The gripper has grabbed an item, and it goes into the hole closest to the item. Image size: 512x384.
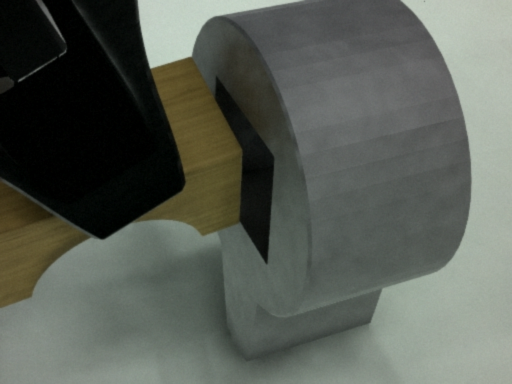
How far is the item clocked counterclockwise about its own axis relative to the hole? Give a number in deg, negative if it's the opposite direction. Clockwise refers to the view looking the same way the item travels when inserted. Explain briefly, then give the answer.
Across its leading end, its midline runs from (192, 95) to (241, 190)
Matched to the hole, that would run from (193, 106) to (241, 179)
So it's rolled about 14° clockwise
So: -14
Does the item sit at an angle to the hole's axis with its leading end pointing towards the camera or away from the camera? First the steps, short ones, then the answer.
Leading end at (216, 141)
30 mm back along its center line: (88, 183)
If it were straight, that would be at (85, 170)
The difference has a component of 1.6 px away from the camera
At about 0.77 px/mm, that's 1.6 / 0.77 = 2.1 mm
Its back end leans asin(2.1 / 30) = 4° that way, so its leading end points towards the camera
So: Towards
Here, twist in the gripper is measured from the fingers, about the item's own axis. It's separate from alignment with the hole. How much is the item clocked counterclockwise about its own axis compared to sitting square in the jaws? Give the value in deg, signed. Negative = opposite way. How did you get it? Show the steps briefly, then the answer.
Across its leading end, its midline runs from (192, 95) to (241, 190)
Square in the fingers, that would run from (193, 106) to (241, 179)
So it's rolled about 14° clockwise
So: -14
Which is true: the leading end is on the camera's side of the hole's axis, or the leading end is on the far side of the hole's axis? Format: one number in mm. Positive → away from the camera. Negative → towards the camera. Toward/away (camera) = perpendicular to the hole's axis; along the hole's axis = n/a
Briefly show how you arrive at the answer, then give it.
Leading end at (216, 141), hole at (241, 169)
Gap along the axis ≈ 2.7 mm
Pushed straight in, it lands at (227, 138)
Its miss has a component of 6.8 px away from the camera
Scale that way ≈ 1.41 px/mm
Offset = 6.8 / 1.41 = 4.8 mm
So: 4.8
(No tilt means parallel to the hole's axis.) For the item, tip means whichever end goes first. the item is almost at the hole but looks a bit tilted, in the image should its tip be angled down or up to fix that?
its tip should be angled down.
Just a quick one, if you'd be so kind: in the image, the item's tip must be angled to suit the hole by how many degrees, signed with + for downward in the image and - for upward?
+5°
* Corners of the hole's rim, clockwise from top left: (215, 74), (274, 157), (267, 266), (214, 180)
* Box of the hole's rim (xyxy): [214, 74, 274, 266]
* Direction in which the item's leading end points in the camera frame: [0.91, -0.32, 0.26]
